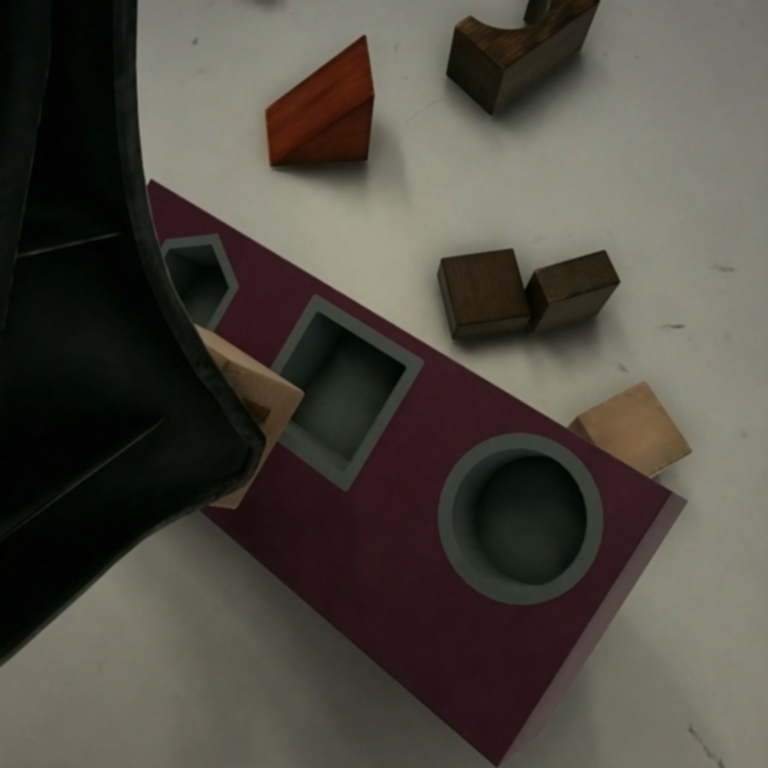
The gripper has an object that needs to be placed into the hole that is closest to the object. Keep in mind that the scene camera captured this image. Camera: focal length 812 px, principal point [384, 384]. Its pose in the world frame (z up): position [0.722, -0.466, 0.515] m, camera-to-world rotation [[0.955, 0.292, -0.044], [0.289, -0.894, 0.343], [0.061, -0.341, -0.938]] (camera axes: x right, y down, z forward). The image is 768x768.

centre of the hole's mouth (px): [329, 389]
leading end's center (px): [225, 418]
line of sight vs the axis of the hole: 31°
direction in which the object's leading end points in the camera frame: [0.40, 0.22, 0.89]
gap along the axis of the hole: 30 mm
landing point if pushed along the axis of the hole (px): [293, 434]
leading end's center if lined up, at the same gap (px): [266, 366]

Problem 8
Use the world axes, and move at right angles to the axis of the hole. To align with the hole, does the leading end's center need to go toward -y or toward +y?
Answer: +y

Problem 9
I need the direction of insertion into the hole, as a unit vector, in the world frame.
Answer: [0.42, 0.27, -0.87]

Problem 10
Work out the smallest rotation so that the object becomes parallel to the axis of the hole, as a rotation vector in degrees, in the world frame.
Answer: [2, -1, 1]

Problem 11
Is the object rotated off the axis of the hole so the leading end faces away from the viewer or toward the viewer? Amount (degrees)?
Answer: 1° away

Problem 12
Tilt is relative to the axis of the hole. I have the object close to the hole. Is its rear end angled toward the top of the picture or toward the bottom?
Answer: Top

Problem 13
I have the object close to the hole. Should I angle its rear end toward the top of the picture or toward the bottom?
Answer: Bottom

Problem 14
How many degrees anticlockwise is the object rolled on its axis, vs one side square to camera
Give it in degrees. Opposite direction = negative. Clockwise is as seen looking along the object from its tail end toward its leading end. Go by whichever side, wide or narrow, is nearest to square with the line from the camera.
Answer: -15

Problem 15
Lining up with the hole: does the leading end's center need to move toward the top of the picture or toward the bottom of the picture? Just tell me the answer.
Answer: up

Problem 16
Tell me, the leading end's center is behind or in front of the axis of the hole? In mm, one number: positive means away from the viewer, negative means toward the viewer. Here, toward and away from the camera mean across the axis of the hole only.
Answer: 7

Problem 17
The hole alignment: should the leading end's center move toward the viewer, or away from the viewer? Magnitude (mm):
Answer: 7 mm toward
